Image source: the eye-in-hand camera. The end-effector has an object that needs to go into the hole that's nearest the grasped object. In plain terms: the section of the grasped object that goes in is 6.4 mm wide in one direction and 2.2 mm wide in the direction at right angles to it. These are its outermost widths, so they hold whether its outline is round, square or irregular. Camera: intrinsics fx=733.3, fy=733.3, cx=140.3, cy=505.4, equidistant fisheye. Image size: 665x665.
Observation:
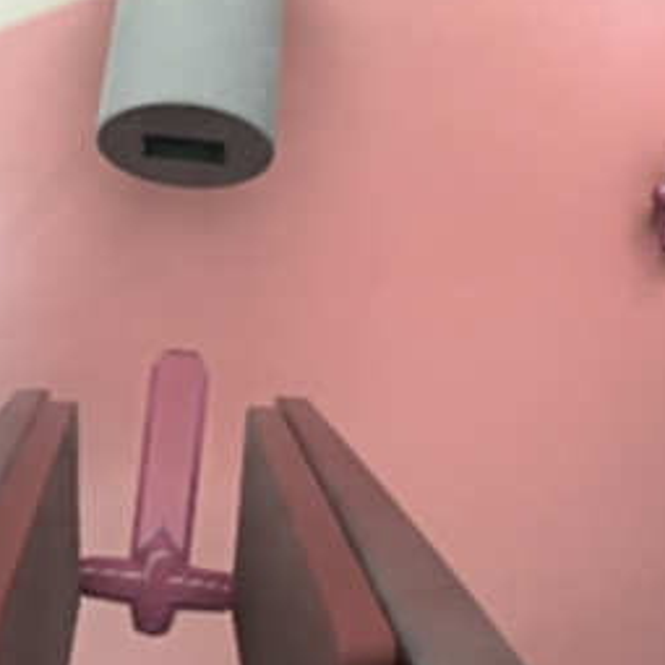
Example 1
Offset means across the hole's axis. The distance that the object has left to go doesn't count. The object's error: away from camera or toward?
Away from the camera.

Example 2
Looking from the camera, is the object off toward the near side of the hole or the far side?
Far side

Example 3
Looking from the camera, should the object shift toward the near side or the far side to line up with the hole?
Near side

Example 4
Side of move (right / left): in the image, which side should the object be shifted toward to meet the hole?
Left

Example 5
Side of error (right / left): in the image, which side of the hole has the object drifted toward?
Right
